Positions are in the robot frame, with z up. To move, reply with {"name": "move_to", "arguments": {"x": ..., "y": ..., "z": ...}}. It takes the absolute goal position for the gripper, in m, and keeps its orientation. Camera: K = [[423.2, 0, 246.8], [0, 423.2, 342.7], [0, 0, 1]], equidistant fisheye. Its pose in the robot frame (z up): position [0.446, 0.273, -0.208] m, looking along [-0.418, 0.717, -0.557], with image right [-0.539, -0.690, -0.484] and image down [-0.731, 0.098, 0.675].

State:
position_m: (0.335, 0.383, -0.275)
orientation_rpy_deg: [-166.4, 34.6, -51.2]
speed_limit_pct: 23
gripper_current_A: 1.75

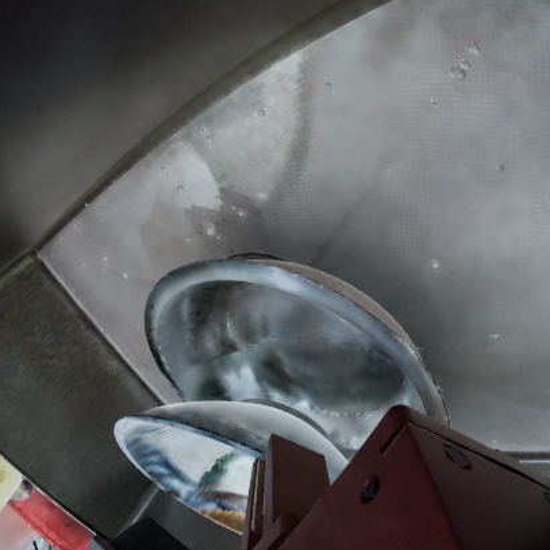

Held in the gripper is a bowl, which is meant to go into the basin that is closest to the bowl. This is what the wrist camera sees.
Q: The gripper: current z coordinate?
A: -0.275 m
